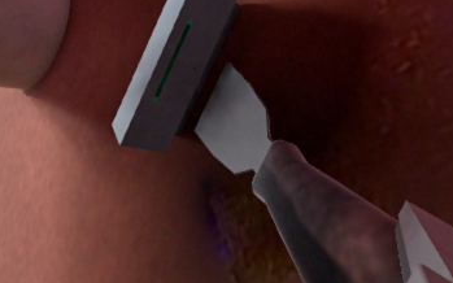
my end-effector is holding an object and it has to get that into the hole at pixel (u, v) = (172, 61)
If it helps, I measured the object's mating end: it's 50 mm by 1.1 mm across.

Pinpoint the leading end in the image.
(211, 96)
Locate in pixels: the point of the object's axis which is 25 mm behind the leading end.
(222, 109)
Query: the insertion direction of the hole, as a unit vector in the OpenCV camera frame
[-0.52, -0.31, 0.79]
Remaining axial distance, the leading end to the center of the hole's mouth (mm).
19.8 mm
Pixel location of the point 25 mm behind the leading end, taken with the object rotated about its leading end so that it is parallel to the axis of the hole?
(228, 111)
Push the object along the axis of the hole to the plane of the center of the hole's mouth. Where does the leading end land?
(199, 86)
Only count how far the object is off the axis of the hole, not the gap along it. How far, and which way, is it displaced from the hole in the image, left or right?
16.8 mm right
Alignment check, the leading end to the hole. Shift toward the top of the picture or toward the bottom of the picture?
Up
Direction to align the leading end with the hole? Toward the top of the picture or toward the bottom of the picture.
Up
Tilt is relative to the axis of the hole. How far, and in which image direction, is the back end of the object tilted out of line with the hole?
7.7° to the left
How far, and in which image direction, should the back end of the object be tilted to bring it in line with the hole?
7.7° to the right
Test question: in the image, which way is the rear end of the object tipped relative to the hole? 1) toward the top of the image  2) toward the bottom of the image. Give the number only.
1
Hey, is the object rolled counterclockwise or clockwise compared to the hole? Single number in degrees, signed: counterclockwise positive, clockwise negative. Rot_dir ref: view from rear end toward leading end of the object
-1.0
